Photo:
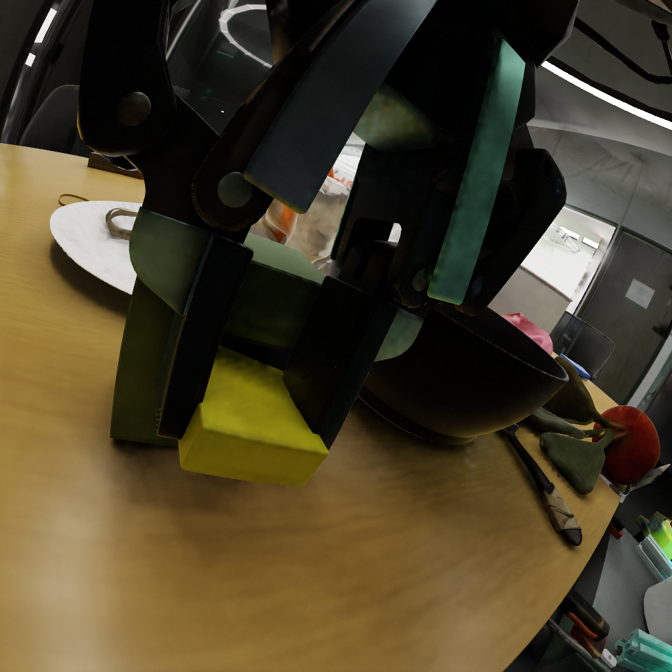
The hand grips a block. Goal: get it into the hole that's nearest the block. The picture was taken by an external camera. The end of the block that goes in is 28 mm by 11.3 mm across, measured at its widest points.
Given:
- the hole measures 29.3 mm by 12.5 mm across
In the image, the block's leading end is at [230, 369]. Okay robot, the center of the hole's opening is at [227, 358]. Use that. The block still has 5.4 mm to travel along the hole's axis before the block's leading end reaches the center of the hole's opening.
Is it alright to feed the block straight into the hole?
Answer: No. Swing the block's tail end 3.9° to the far side, pivoting on its leading end. Turn it 10.4° counterclockwise, as seen from its tail end. Then slide it straight in.
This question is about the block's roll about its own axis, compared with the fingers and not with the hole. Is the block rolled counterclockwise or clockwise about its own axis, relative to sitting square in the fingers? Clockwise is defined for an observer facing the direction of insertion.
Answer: clockwise
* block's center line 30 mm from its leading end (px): [257, 453]
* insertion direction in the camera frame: [-0.40, -0.52, 0.75]
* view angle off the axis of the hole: 36.6°
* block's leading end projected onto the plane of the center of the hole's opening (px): [227, 357]
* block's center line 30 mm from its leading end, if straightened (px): [257, 460]
